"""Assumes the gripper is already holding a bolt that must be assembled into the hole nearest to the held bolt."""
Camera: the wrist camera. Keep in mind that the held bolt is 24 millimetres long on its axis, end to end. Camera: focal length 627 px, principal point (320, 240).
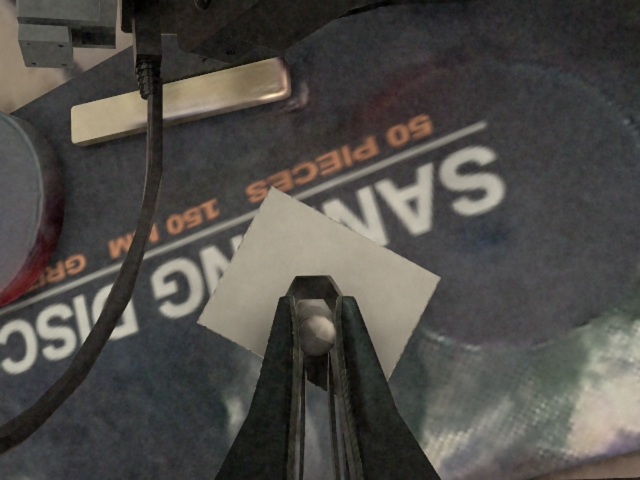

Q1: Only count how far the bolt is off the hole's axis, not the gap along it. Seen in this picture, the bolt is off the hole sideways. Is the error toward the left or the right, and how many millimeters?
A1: Toward the left, 1 mm
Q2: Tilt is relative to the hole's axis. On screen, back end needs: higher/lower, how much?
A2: Higher, 5°
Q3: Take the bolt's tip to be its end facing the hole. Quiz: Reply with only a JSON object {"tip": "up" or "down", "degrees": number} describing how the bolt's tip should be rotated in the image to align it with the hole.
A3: {"tip": "down", "degrees": 5}
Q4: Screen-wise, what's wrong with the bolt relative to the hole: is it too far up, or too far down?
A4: It's too far down on the screen.
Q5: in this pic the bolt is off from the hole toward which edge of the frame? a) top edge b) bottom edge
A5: b
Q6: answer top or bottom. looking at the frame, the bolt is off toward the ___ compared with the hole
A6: bottom
